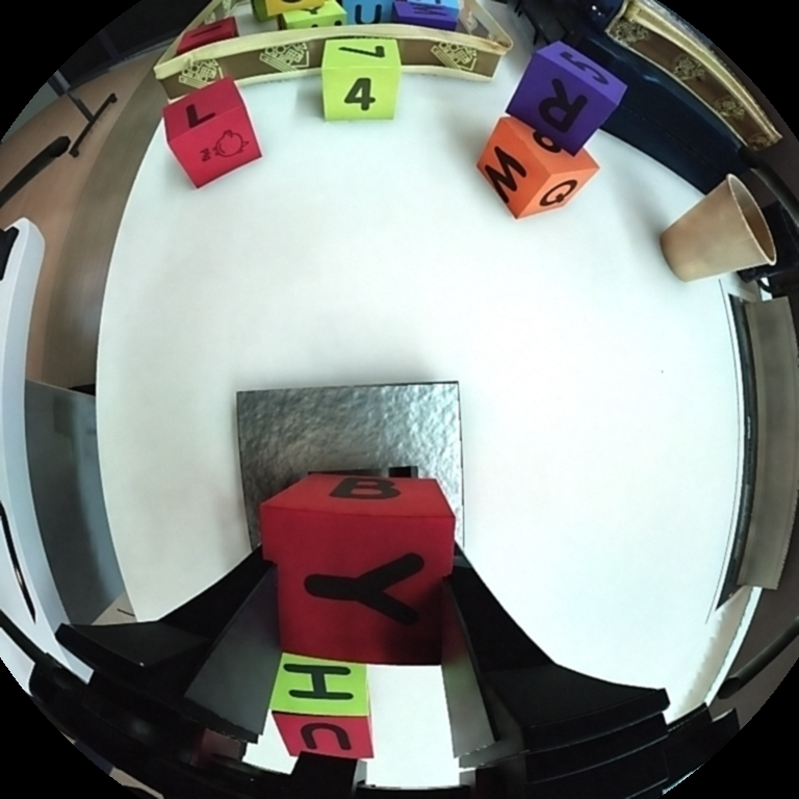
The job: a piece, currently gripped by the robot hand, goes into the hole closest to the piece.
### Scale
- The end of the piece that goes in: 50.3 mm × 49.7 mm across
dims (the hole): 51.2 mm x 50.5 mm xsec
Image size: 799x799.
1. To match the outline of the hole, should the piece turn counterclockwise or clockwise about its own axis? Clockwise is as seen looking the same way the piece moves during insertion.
counterclockwise

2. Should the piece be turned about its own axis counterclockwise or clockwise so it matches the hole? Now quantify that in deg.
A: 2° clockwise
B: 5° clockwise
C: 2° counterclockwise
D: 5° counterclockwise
D

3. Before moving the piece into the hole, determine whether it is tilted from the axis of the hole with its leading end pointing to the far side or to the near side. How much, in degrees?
0°

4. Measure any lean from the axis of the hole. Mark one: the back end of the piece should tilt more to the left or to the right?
right

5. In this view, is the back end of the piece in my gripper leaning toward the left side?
Yes
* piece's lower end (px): (372, 534)
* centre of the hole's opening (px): (362, 525)
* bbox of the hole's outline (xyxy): [298, 465, 422, 577]
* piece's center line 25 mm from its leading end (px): (365, 560)
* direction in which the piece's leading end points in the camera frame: [0.01, 0.05, 1.00]
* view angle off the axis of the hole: 19°
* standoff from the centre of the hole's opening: 0.9 cm
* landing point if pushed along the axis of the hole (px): (371, 527)
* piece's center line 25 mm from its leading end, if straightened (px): (374, 560)
